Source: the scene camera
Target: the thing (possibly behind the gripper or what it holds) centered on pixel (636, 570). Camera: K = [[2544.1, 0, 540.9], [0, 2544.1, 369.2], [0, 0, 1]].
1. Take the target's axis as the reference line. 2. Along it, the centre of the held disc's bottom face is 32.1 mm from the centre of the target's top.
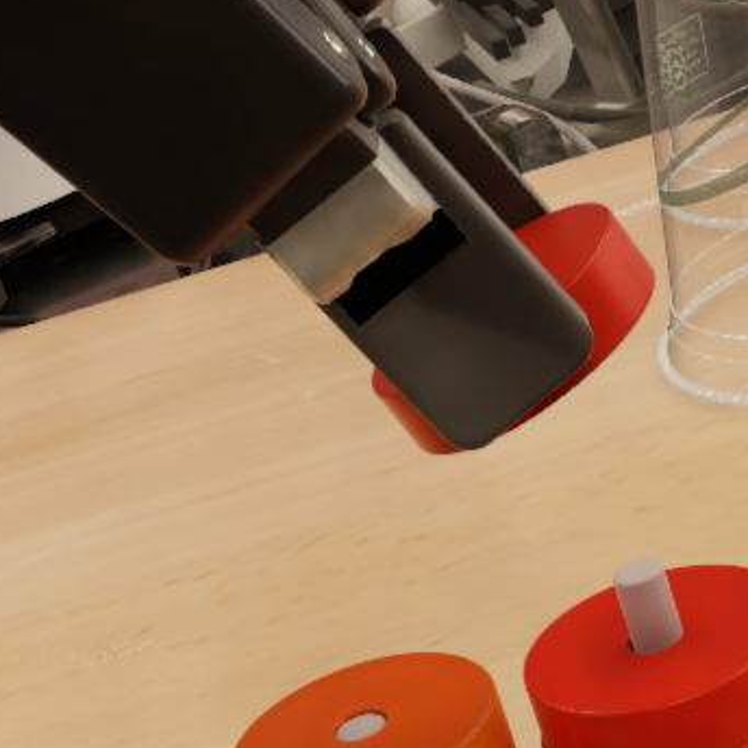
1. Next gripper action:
Swing the held disc's rear end 19.3° right, pivoting on its leading end. Move the held disc 4.0 mm right. Then push it straight on.
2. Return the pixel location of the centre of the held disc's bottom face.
[536, 358]
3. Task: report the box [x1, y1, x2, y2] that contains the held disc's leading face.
[418, 262, 658, 457]
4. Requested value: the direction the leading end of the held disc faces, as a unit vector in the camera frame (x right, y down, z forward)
[0.58, 0.75, 0.31]
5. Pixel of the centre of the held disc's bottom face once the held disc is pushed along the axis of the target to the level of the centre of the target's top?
[606, 578]
